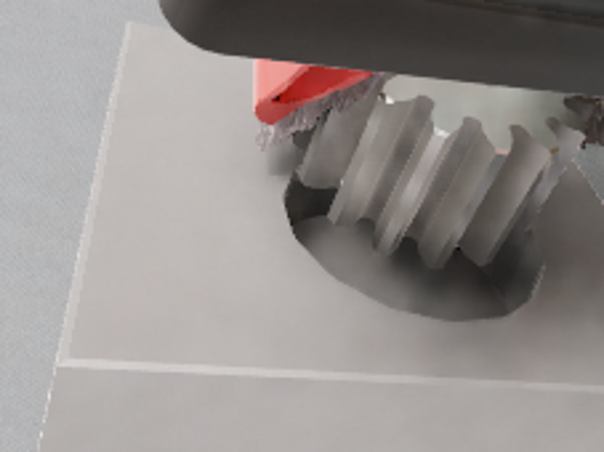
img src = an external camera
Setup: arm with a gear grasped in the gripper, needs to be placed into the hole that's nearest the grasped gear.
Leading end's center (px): x=414, y=166
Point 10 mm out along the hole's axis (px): x=434, y=174
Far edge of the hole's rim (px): x=437, y=161
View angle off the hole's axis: 58°

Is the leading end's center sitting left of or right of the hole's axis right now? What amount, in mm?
Left, 4 mm

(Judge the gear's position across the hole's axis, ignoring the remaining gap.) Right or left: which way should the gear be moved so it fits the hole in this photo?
right

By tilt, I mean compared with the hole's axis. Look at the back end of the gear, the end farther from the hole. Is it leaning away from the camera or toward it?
Toward it

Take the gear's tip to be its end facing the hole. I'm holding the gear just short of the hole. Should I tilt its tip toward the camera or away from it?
Toward the camera.

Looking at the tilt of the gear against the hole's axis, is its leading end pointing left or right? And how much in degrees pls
Left, 5°

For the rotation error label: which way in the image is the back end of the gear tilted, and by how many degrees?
Right, 5°
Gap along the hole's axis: 9 mm
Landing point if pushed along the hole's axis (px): x=398, y=211
